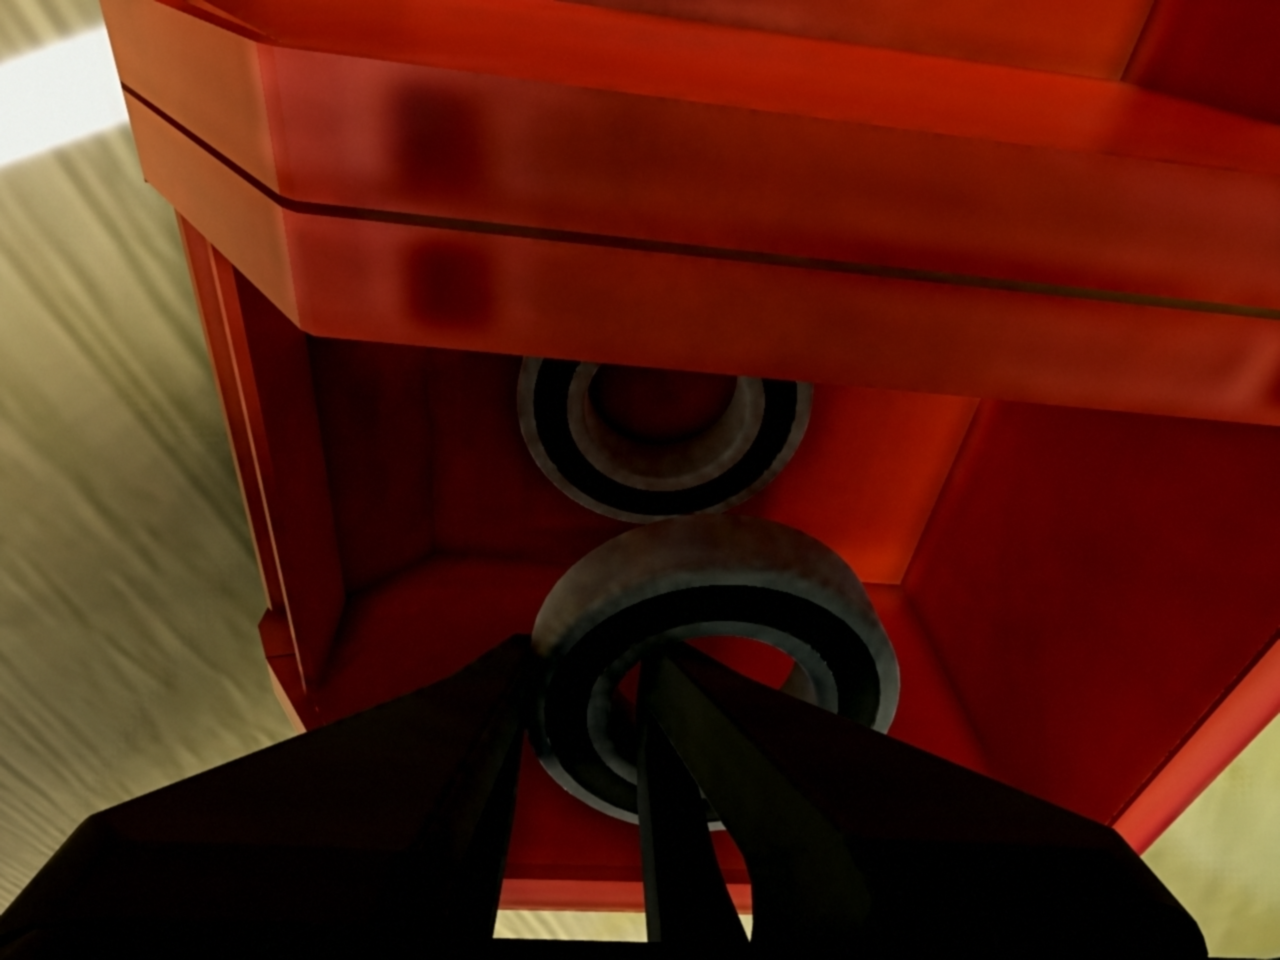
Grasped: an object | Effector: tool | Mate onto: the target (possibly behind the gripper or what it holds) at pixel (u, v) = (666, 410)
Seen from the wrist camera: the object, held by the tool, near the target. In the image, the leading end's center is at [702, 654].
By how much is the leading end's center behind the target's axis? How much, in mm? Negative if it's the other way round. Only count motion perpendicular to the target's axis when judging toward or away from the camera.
23.9
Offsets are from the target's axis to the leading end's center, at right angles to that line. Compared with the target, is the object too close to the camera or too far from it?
Too far
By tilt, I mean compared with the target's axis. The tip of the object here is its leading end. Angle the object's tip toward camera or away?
toward
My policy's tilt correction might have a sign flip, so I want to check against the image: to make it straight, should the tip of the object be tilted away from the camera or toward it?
The tip should be tilted toward the camera.
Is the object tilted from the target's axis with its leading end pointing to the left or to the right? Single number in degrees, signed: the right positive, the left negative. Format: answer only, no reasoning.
-1
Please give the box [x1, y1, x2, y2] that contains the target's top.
[515, 263, 815, 527]
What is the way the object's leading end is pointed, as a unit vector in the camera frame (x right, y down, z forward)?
[-0.04, -0.50, 0.86]
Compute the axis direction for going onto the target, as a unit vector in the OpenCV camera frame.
[-0.04, -0.57, 0.82]
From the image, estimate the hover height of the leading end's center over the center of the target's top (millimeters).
37.7
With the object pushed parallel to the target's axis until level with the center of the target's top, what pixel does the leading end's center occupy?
[682, 512]
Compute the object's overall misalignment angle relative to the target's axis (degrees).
5
